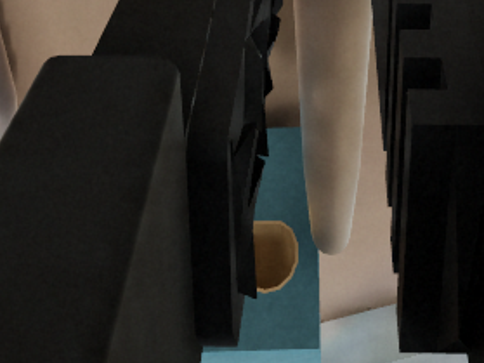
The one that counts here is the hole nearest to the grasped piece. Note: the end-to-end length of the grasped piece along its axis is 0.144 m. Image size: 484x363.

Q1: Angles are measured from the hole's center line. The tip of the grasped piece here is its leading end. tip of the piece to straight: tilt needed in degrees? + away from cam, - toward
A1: -5°

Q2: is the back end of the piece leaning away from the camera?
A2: no

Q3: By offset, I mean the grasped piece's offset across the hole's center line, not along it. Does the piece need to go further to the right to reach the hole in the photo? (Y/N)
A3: N
